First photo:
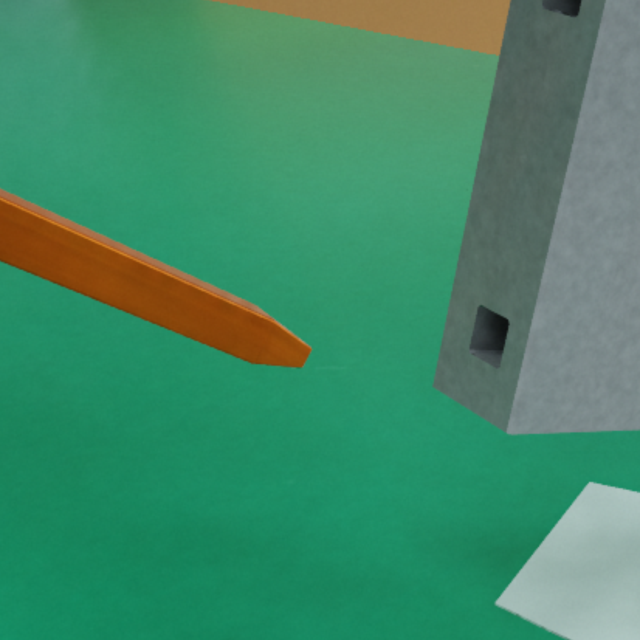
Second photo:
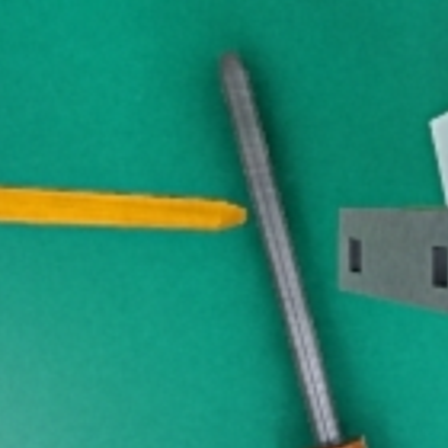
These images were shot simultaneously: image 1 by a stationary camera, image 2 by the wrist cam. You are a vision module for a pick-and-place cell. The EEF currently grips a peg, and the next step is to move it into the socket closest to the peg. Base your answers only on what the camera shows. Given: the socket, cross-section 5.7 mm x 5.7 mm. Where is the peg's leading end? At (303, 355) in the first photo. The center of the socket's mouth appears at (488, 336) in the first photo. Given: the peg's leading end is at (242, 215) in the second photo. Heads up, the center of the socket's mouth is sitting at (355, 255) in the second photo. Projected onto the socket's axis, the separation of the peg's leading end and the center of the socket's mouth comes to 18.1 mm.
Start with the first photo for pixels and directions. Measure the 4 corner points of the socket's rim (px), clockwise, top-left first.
(478, 303), (510, 320), (499, 370), (468, 352)
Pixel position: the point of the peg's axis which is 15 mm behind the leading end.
(170, 298)
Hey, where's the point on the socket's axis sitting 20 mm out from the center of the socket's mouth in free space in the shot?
(328, 329)
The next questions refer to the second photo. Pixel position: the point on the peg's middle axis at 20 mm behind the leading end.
(134, 210)
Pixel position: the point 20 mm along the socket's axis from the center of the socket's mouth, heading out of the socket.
(238, 257)
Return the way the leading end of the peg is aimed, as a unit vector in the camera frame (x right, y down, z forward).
[0.74, 0.01, 0.67]
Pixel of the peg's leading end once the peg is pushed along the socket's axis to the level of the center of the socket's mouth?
(345, 214)
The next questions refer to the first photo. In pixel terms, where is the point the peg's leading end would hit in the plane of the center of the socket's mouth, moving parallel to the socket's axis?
(444, 359)
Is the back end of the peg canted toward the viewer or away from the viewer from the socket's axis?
Toward
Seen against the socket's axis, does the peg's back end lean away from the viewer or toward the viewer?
Toward
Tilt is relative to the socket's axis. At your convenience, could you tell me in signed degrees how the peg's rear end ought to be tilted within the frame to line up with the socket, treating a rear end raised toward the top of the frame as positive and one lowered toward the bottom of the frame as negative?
-19.6°
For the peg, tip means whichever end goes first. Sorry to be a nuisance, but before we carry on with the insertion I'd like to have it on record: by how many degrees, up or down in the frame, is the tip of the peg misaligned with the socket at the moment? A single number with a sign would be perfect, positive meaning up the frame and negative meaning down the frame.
-19.6°
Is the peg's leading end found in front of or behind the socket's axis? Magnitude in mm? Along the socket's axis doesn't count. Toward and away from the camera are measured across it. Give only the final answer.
8.1 mm behind
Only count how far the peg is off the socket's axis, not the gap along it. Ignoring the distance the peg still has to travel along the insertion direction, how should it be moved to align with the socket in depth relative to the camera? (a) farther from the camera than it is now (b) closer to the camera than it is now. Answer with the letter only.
b
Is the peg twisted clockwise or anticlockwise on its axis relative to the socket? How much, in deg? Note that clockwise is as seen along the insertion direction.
1.2° clockwise
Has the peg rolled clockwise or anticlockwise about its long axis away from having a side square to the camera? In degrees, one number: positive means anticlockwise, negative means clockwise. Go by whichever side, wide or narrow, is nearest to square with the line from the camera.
-8.2
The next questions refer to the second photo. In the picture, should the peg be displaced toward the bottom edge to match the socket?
Yes
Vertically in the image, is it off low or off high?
High
